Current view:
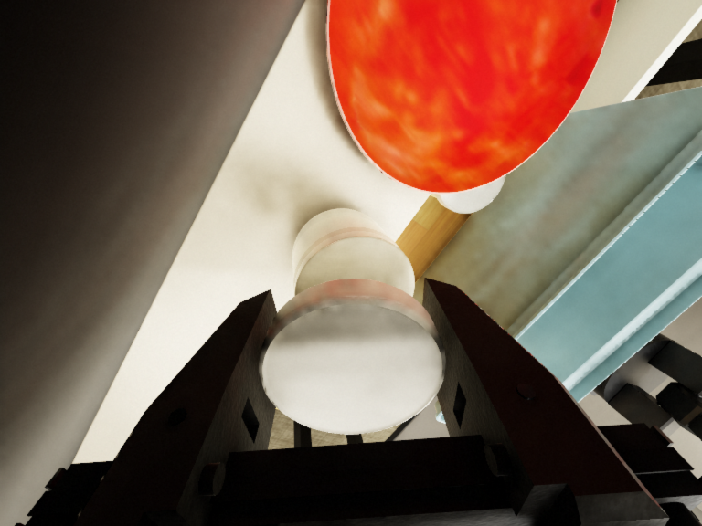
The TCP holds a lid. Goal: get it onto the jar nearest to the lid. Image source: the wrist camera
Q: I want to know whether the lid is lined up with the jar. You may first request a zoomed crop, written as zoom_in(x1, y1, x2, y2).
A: zoom_in(200, 150, 480, 430)
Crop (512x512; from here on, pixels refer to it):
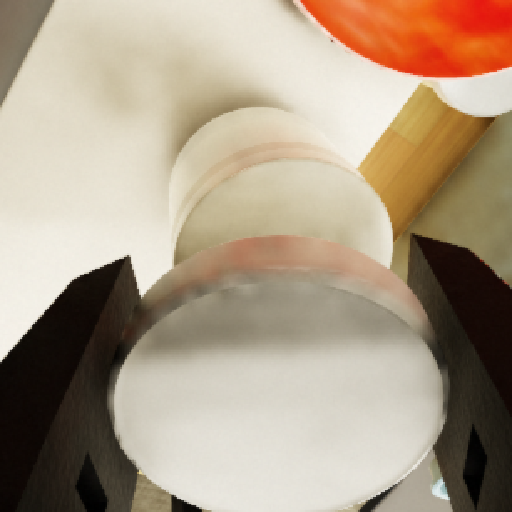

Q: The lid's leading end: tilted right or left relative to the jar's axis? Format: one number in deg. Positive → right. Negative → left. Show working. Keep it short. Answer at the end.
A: Leading end at (278, 368)
10 mm back along its center line: (280, 424)
If it were straight, that would be at (293, 422)
The difference has a component of 13.6 px left
At about 7.88 px/mm, that's 13.6 / 7.88 = 1.7 mm
Its rear end leans asin(1.7 / 10) = 10° that way, so its leading end points right
=> 10

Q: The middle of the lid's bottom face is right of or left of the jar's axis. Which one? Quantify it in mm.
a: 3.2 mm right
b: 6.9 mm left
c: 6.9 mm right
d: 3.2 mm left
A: b

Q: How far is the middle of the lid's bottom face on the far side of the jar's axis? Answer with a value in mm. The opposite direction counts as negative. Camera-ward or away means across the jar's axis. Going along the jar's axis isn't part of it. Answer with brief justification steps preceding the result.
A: Leading end at (278, 368), jar at (287, 264)
Gap along the axis ≈ 18.1 mm
Pushed straight on, it lands at (257, 296)
Its miss has a component of 20.1 px away from the camera
Scale that way ≈ 4.68 px/mm
Offset = 20.1 / 4.68 = 4.3 mm
=> 4.3

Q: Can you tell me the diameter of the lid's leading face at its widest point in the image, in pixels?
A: 311 px

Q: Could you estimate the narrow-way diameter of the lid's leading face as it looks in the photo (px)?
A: 238 px

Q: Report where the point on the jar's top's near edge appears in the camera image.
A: (255, 164)

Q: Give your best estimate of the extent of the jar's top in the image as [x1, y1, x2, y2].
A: [173, 158, 392, 353]

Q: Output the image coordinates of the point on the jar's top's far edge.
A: (314, 345)

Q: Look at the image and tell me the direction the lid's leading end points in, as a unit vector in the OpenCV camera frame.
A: [-0.02, -0.44, 0.90]

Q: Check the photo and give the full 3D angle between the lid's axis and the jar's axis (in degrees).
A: 10°
